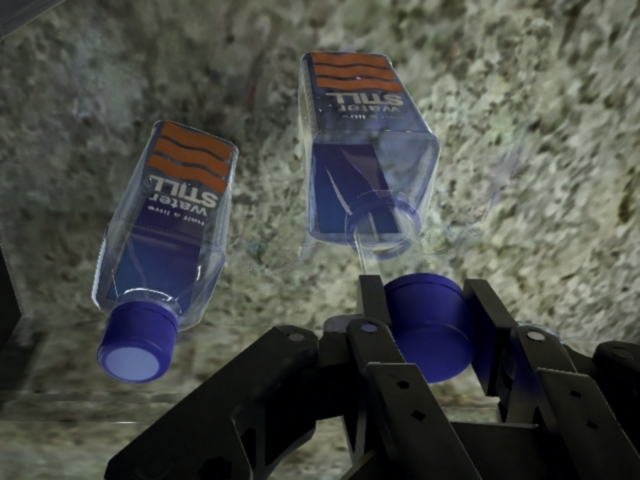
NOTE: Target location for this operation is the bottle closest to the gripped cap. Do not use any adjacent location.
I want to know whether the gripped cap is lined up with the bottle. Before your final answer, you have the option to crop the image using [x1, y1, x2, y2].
[250, 160, 480, 390]
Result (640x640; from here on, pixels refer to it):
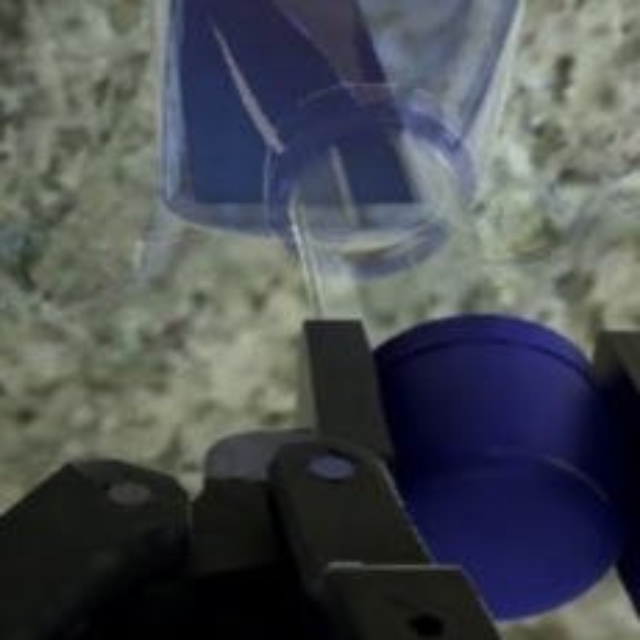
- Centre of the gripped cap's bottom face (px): (469, 406)
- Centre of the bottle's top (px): (398, 284)
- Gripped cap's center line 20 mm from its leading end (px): (489, 536)
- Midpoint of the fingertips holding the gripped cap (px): (466, 405)
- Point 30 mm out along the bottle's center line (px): (446, 440)
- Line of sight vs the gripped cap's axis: 47°
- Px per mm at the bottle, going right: 7.2
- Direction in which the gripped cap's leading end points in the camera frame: [0.05, -0.63, 0.77]
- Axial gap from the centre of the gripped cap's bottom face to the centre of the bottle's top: 25.1 mm
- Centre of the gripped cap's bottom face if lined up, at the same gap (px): (437, 412)
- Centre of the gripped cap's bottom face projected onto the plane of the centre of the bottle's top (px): (427, 279)
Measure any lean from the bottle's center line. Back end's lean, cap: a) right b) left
b
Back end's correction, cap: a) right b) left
a
